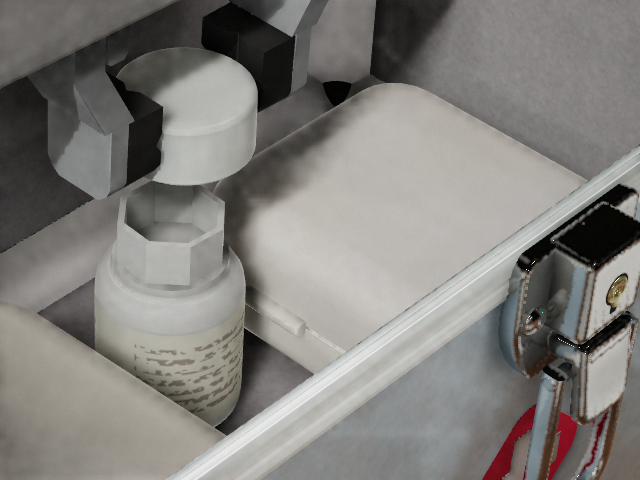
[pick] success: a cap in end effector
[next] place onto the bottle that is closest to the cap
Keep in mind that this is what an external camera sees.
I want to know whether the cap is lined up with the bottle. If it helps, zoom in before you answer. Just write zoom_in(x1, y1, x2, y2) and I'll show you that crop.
zoom_in(20, 0, 370, 350)
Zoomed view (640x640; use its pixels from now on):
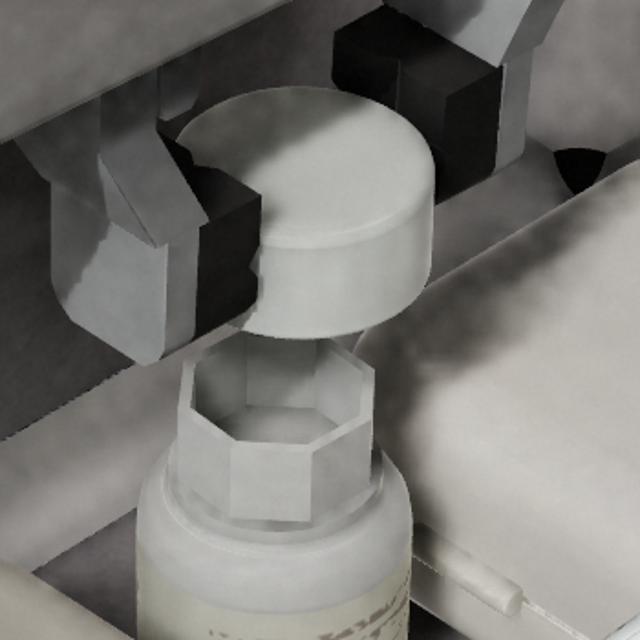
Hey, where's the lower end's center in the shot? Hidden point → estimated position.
(300, 260)
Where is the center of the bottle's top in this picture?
(277, 389)
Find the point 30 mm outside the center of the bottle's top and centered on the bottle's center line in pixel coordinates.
(281, 182)
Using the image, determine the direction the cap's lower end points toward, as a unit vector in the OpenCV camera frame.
[-0.05, 0.77, 0.63]
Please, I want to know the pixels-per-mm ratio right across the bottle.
8.5
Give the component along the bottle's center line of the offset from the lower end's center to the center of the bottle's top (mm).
22.9 mm
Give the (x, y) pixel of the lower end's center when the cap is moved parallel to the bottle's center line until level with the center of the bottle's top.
(296, 417)
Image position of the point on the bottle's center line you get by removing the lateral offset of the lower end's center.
(280, 232)
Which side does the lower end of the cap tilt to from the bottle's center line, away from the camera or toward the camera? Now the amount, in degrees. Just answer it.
0°
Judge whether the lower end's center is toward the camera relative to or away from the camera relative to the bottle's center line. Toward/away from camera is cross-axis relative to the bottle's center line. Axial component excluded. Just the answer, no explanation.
Toward
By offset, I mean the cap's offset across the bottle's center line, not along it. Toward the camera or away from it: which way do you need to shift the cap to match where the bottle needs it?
Away
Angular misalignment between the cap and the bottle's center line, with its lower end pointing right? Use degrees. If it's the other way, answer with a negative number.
0
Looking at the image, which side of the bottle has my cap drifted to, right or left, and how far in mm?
Right, 2.4 mm
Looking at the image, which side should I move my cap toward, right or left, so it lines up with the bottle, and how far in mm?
Left, 2.4 mm
